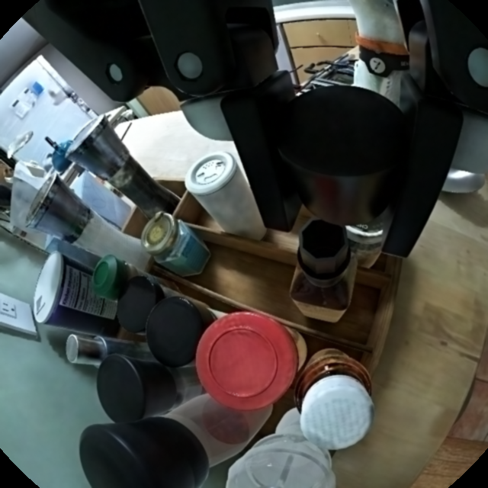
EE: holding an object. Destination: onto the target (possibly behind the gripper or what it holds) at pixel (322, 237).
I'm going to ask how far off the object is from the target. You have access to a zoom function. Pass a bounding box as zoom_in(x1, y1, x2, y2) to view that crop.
zoom_in(230, 70, 460, 300)
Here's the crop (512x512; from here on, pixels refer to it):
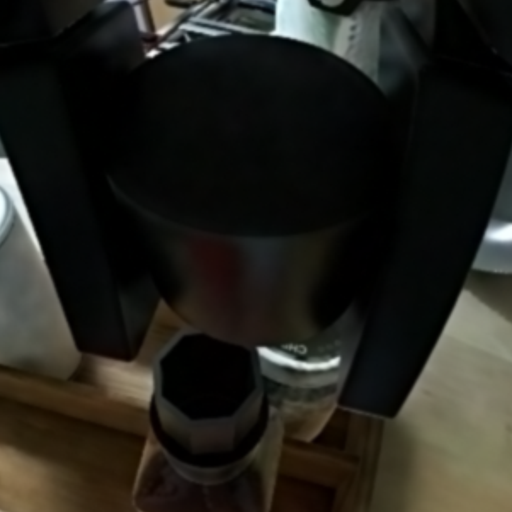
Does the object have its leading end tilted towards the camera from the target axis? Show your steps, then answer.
Leading end at [255, 244]
20 mm back along its center line: [248, 109]
If it were straight, that would be at [253, 96]
The difference has a component of 11.7 px towards the camera
At about 6.27 px/mm, that's 11.7 / 6.27 = 1.9 mm
Its rear end leans asin(1.9 / 20) = 5° that way, so its leading end points away from the camera
So: no
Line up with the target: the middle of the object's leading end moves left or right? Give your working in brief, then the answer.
Leading end at [255, 244], target at [206, 373]
Gap along the axis ≈ 36.8 mm
Pushed straight on, it lands at [245, 381]
Its miss has a component of 38.7 px right
Scale that way ≈ 5.43 px/mm
Offset = 38.7 / 5.43 = 7.1 mm
So: left
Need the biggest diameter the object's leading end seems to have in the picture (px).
218 px
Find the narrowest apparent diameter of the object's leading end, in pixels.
182 px
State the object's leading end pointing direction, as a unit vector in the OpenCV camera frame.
[0.39, 0.33, 0.86]
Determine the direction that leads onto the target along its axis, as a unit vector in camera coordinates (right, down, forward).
[0.34, 0.42, 0.84]
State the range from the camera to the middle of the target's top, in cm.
9.0 cm
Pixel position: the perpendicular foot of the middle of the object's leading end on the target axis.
[195, 236]
